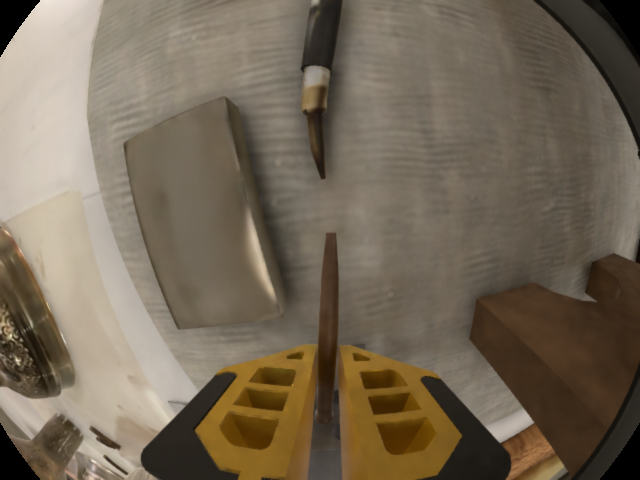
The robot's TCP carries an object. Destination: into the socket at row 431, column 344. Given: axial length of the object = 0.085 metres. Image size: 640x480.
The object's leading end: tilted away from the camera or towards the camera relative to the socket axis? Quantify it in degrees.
0°

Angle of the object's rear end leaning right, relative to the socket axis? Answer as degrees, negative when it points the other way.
+4

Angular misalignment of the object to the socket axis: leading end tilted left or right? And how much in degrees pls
4° left

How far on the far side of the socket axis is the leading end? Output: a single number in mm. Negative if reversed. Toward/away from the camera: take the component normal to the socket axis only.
+4

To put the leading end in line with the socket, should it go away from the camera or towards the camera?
Towards
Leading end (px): [324, 418]
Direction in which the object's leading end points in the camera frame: [-0.01, 0.96, 0.26]
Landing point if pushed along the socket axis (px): [324, 424]
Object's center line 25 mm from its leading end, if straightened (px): [321, 383]
